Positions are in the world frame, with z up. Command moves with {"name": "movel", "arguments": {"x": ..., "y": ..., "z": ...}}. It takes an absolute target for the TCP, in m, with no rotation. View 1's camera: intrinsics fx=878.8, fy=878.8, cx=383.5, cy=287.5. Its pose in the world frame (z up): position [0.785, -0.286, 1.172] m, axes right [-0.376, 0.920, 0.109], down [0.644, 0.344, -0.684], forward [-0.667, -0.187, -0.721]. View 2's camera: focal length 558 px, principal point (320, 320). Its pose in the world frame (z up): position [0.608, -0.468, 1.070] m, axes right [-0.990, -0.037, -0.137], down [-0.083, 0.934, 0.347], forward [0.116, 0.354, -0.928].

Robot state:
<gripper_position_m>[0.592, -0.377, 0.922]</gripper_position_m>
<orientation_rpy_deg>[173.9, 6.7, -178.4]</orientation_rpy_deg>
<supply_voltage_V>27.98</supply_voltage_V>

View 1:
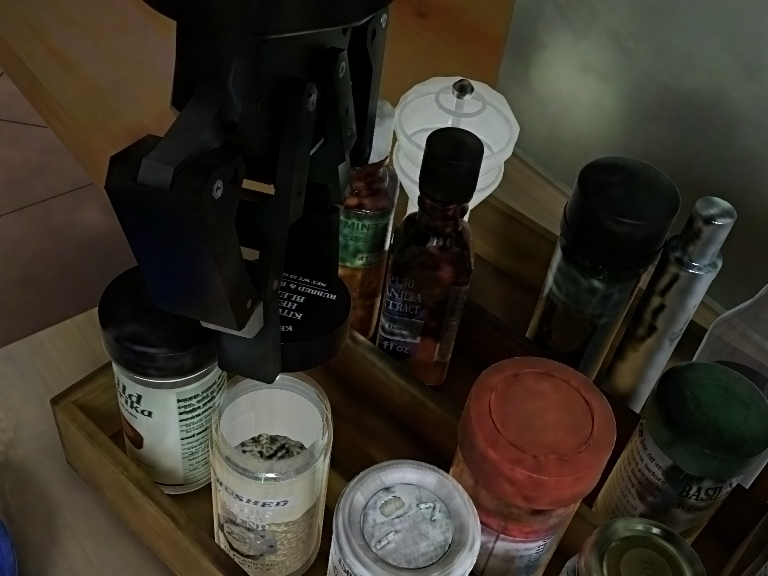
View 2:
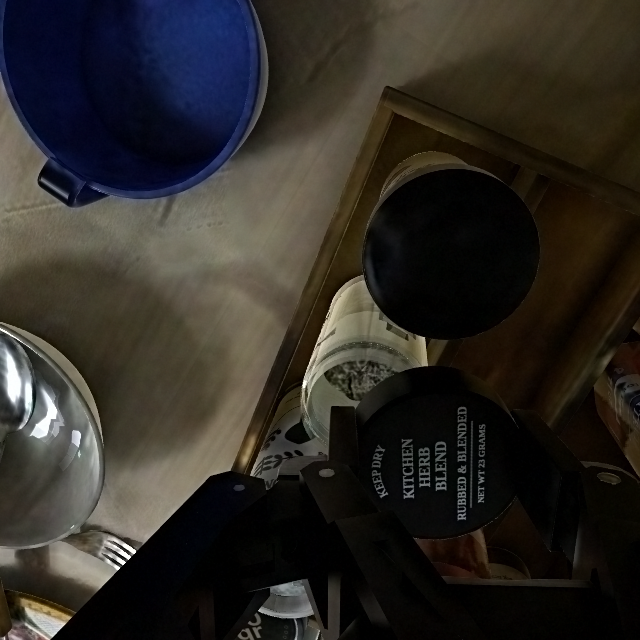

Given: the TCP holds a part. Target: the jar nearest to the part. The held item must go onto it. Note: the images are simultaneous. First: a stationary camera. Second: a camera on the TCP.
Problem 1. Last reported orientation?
[173.9, 6.7, -178.4]

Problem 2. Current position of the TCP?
[0.592, -0.377, 0.922]

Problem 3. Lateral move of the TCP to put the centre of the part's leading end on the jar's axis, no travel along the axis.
{"name": "movel", "arguments": {"x": 0.613, "y": -0.370, "z": 0.922}}

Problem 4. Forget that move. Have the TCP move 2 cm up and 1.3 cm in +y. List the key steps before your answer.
Now at [0.592, -0.377, 0.922]
Move by [0.000, 0.013, 0.020]
x: 0.592 + 0.000 = 0.592
y: -0.377 + 0.013 = -0.364
z: 0.922 + 0.020 = 0.942
=> {"name": "movel", "arguments": {"x": 0.592, "y": -0.364, "z": 0.942}}
